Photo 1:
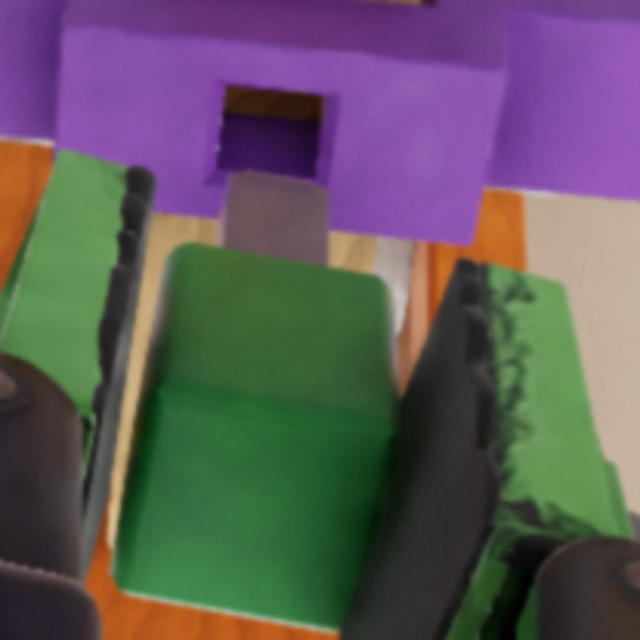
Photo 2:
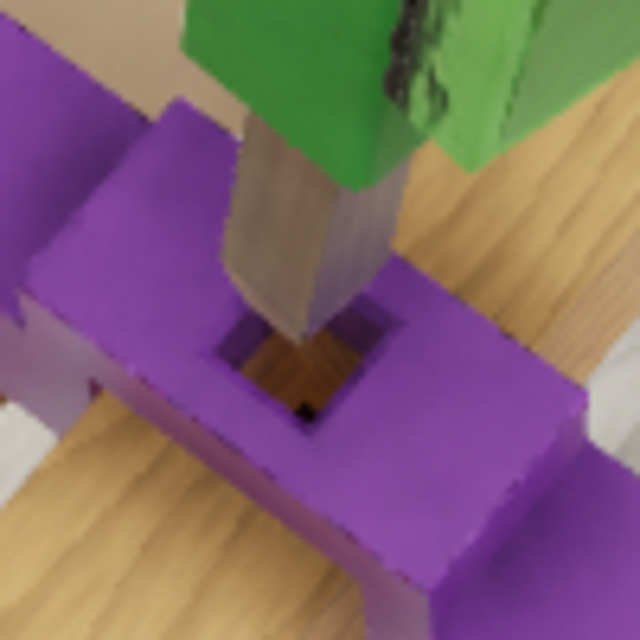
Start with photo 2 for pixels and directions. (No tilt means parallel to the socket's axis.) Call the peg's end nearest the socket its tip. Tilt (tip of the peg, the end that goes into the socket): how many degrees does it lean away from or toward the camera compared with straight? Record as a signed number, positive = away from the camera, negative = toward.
-9.9°

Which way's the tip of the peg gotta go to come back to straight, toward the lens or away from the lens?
Away

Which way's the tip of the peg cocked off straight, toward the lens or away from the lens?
Toward

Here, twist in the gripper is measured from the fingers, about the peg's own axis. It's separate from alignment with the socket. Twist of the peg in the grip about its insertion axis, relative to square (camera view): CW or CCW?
CCW

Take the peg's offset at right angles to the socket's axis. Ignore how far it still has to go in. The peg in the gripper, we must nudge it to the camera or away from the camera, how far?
Away from the camera, 1 mm.

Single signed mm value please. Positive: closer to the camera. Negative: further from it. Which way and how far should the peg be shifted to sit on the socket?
-1

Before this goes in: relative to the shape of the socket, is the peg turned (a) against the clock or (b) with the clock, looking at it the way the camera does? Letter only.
b

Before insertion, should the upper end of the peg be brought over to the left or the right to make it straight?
left

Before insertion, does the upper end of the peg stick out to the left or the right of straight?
right

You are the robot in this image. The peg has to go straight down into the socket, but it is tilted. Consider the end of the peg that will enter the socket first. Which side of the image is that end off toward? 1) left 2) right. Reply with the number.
1
